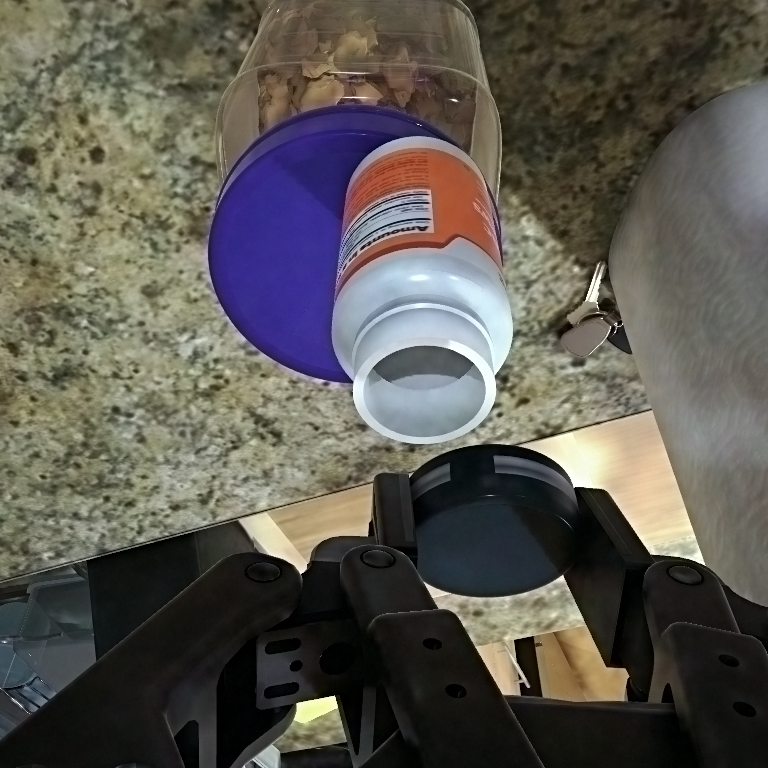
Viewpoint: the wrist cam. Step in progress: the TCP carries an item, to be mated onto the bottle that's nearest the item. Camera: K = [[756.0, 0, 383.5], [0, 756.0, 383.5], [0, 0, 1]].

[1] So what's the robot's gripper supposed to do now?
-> Swing the item's tail end 2.9° nearer to the camera, pivoting on its leading end. Move the item 12.8 mm to the left and 5.6 mm nearer to the camera. Then guide it straight on.
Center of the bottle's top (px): [424, 393]
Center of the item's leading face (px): [486, 500]
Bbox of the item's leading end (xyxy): [400, 442, 573, 549]
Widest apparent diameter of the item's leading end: 174 px
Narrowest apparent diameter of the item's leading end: 105 px
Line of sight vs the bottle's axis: 41.7°
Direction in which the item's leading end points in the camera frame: [0.02, -0.69, 0.72]

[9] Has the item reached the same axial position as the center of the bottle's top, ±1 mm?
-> No
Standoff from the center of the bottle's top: 31.2 mm
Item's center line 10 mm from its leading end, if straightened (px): [490, 535]
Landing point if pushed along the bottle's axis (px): [475, 406]
